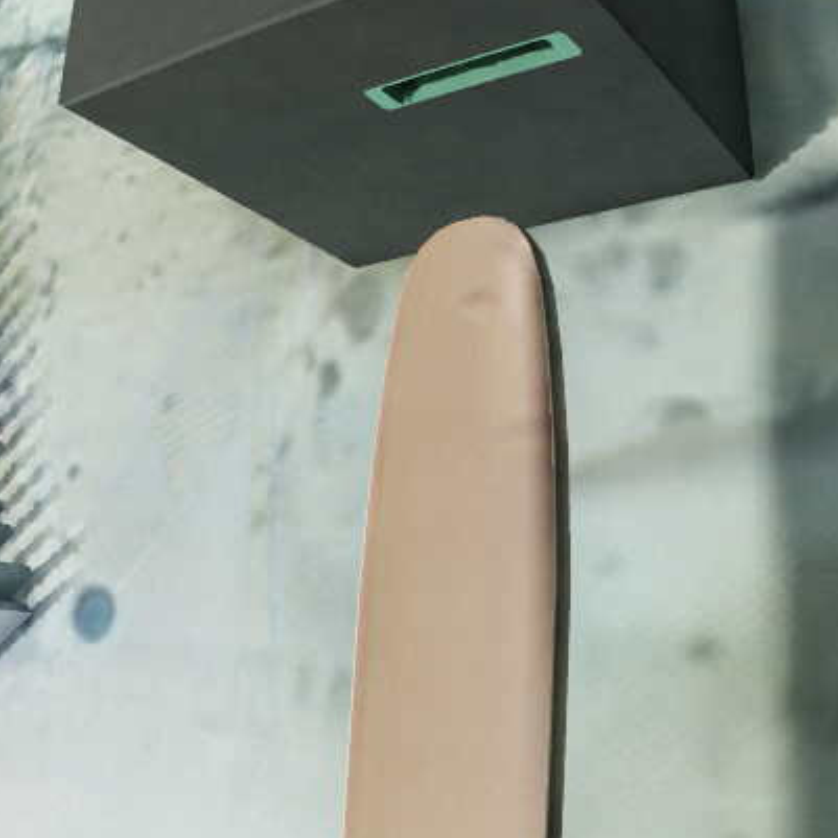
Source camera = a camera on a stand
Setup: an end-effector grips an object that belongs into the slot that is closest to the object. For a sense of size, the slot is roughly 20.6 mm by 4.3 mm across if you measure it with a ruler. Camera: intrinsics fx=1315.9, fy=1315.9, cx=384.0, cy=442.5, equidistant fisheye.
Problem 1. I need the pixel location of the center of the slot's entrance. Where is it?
[470, 72]

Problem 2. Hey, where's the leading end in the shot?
[475, 225]

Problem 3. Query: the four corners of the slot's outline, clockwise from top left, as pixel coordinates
[378, 88], [546, 37], [565, 56], [400, 104]

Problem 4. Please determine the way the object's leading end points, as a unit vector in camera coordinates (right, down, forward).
[0.06, -0.95, 0.31]

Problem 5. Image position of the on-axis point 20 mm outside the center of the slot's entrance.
[470, 242]

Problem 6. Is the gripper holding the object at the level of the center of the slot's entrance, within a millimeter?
No

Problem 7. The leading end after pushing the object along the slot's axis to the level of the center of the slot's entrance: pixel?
[475, 83]

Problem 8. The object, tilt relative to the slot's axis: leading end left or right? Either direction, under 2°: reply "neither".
neither

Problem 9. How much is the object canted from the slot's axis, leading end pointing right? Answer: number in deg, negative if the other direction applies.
2

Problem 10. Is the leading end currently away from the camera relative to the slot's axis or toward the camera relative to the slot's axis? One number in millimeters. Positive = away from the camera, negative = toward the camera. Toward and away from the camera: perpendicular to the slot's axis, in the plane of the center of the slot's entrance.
2.3

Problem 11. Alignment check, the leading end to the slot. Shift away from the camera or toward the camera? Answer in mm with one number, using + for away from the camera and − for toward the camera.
-2.3

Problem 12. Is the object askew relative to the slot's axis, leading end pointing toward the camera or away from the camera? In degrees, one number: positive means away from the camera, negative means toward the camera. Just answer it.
3

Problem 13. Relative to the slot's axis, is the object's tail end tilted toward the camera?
Yes

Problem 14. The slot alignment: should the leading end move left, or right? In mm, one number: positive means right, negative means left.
-0.6

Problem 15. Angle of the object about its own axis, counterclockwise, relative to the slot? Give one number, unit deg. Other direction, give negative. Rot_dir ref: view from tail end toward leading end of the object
-2
